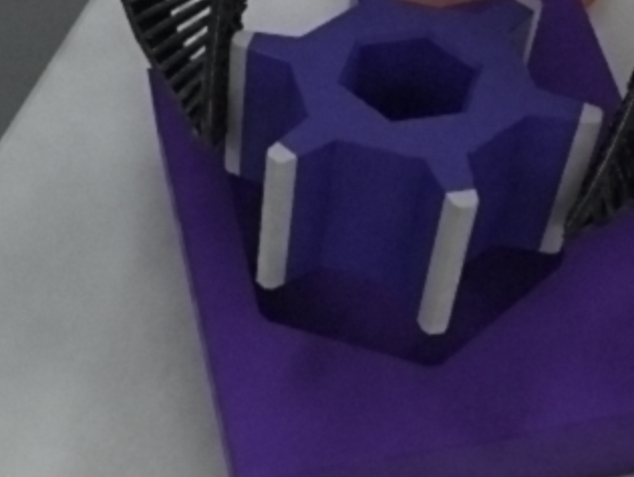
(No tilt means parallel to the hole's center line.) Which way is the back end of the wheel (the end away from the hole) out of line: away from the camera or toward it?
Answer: Away from the camera
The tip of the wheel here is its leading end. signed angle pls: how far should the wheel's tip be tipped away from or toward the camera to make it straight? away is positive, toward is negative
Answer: +14°
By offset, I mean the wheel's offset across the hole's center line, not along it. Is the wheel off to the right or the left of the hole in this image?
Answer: The left
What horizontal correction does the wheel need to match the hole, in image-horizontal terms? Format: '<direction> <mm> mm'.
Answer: right 1.0 mm
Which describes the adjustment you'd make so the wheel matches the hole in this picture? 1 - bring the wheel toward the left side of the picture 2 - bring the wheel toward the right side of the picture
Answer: 2
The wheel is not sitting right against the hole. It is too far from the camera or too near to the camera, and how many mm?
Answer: Too near to the camera, by 5.5 mm.
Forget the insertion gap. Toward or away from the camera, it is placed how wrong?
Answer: Too much toward the camera
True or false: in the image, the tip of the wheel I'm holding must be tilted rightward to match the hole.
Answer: True
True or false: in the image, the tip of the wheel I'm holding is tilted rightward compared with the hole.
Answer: False
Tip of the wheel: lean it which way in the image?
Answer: Right
